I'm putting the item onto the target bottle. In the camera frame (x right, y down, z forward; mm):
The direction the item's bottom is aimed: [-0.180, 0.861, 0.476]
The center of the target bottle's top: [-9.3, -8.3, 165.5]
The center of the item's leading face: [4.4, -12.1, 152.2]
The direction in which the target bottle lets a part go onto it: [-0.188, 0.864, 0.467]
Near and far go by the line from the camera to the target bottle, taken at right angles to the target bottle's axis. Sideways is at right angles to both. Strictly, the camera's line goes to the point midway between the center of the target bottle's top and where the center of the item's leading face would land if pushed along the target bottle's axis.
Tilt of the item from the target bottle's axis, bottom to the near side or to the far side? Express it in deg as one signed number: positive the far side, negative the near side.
+1
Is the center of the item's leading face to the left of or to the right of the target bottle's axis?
Right
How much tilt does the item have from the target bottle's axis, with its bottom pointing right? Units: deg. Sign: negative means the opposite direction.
0
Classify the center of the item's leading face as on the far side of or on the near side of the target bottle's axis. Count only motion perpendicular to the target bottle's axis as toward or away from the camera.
Near side
